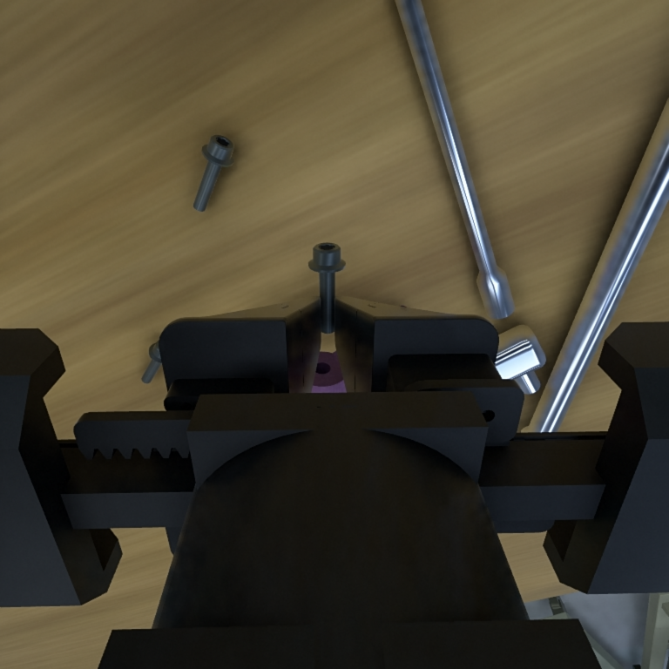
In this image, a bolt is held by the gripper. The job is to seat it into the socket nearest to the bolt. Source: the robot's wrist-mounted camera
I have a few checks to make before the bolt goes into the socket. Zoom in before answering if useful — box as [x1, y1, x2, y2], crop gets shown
[220, 260, 420, 460]
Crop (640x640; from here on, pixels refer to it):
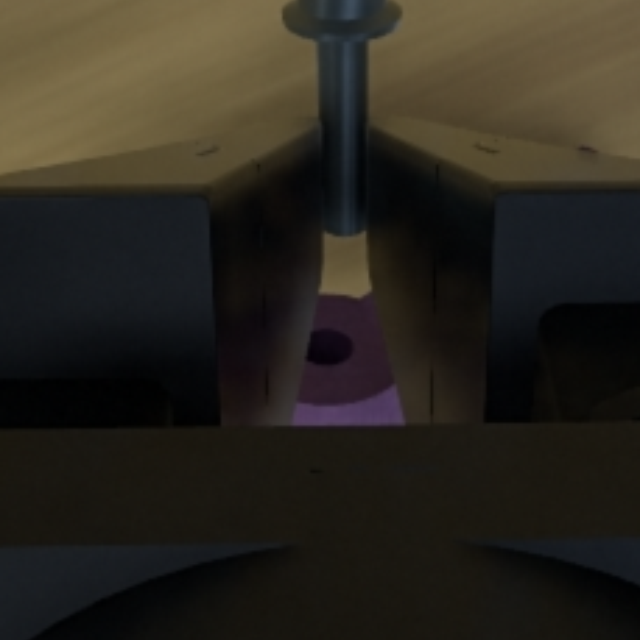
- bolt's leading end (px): [344, 225]
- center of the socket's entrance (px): [326, 347]
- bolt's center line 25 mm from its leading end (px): [342, 28]
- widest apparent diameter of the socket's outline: 57 px
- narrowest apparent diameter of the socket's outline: 37 px
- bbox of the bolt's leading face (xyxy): [321, 214, 368, 237]
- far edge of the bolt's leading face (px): [345, 214]
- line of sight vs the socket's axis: 49 deg
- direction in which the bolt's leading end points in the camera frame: [0.01, 0.86, 0.51]
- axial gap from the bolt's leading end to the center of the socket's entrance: 25.1 mm
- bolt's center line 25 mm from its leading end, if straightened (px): [351, 40]
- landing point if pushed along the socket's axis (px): [339, 383]
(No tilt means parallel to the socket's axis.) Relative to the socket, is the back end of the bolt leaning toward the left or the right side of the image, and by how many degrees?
Toward the left side, 2 degrees
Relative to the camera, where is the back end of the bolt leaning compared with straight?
Away from the camera
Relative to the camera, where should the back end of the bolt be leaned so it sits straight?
Toward the camera
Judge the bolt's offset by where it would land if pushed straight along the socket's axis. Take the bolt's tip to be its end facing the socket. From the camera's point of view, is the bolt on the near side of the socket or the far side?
The near side.
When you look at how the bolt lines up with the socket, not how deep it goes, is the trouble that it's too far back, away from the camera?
No
